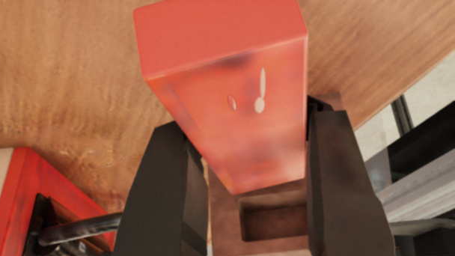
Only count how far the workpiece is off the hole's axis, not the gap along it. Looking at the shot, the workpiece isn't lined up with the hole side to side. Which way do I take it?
Right
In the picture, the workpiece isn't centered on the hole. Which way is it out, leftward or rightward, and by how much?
Leftward, 3.3 mm
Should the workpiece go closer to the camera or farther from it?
Closer
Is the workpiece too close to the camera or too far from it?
Too far
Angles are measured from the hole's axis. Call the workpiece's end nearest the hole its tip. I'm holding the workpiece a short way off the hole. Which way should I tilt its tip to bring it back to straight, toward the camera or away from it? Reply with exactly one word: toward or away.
toward
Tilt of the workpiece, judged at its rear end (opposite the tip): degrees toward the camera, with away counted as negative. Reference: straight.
11°
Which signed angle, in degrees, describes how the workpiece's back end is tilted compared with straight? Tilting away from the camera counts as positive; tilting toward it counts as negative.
-11°
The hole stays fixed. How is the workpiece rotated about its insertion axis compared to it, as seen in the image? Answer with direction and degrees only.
counterclockwise 6 degrees
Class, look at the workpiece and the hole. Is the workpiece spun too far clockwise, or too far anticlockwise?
anticlockwise
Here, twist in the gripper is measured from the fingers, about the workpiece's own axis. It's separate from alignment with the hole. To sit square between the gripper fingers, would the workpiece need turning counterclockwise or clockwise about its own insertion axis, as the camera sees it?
Clockwise
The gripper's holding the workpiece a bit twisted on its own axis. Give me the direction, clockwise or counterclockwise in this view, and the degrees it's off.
Counterclockwise, 9°
